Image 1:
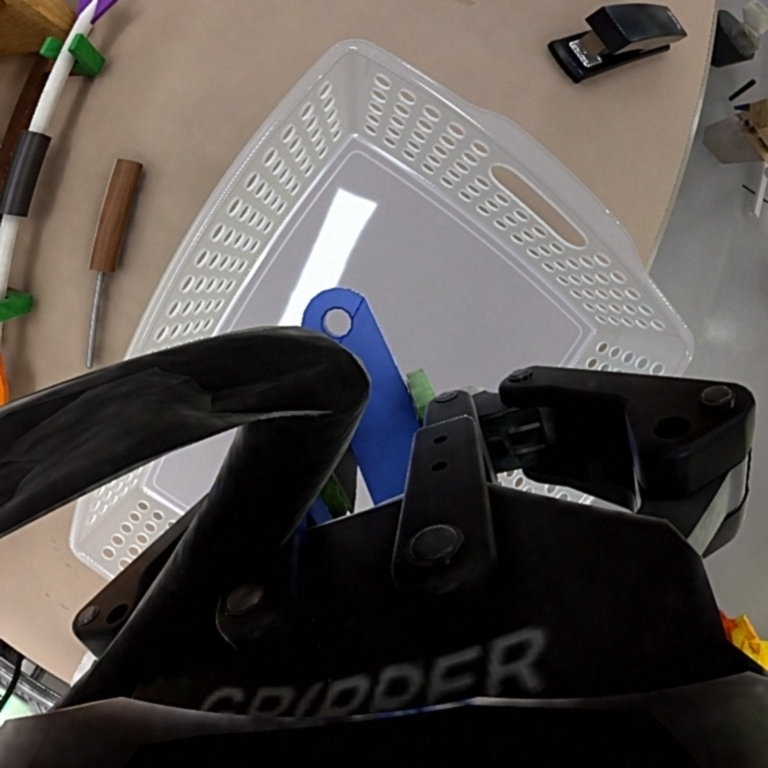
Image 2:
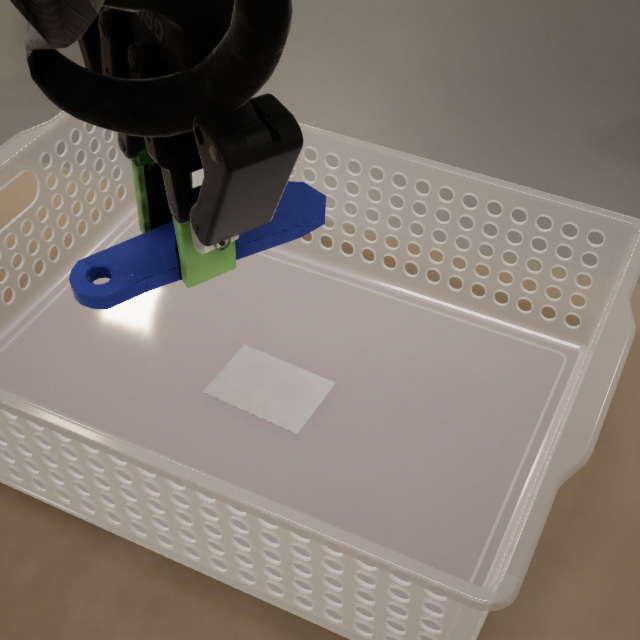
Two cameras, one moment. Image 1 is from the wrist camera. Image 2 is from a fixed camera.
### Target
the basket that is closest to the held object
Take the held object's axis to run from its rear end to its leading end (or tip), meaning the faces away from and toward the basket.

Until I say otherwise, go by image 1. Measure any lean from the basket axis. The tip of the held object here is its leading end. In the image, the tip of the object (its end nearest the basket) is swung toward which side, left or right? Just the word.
right

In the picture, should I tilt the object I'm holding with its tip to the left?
Yes

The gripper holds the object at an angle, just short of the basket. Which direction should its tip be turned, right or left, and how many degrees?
Left, 4 degrees

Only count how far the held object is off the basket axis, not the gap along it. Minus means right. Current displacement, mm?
-11 mm

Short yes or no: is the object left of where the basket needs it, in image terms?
No

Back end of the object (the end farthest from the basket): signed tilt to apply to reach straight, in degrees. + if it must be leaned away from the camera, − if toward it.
2°

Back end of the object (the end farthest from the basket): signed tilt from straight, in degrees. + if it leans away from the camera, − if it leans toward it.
-2°

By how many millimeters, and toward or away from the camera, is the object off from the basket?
19 mm toward the camera.
